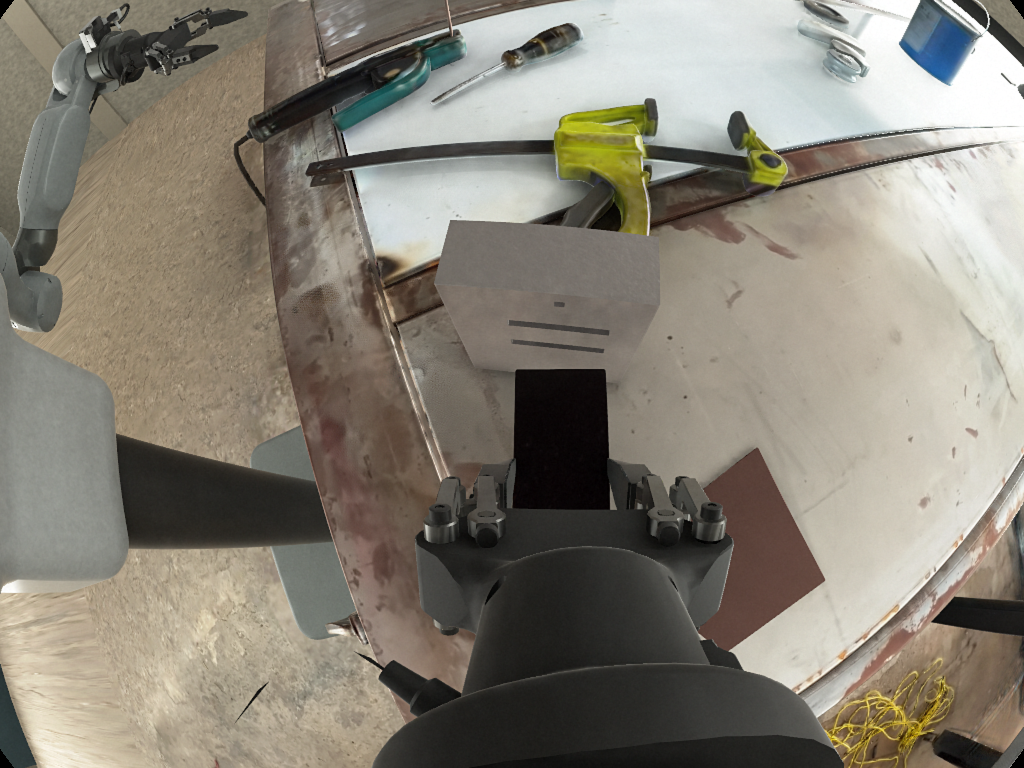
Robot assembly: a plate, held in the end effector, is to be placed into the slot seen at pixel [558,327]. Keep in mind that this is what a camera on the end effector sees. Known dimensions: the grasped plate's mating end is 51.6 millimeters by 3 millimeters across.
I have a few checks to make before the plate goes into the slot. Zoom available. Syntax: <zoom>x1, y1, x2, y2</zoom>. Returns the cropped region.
<zoom>430, 240, 750, 560</zoom>
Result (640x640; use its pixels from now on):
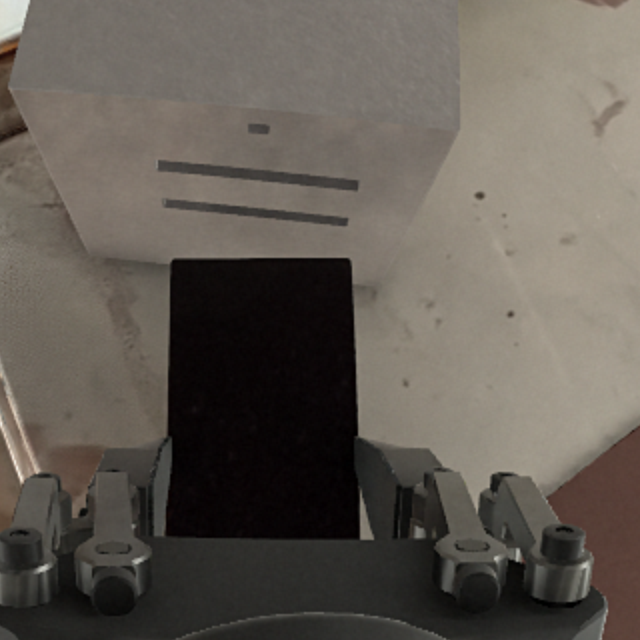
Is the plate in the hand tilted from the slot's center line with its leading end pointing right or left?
Left
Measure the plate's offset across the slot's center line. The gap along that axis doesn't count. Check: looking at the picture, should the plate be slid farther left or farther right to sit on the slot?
Farther left
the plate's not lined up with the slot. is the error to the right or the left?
to the right
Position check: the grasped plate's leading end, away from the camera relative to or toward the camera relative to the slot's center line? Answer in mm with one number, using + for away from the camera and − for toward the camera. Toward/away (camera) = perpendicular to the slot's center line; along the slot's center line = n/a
21.2
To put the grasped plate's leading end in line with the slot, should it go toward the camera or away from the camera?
Toward
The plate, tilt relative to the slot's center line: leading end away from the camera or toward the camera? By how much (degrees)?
Away, 1°
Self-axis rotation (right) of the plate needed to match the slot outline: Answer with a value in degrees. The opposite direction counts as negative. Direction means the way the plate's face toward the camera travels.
0
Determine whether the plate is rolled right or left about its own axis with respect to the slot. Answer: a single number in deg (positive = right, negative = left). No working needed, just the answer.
0
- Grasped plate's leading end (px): (261, 259)
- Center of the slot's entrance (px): (256, 175)
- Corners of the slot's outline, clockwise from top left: (152, 159), (361, 180), (358, 191), (155, 170)
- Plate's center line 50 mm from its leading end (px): (263, 434)
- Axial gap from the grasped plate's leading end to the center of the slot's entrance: 16.4 mm
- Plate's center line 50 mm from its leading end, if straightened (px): (240, 433)
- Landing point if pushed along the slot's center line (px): (266, 206)
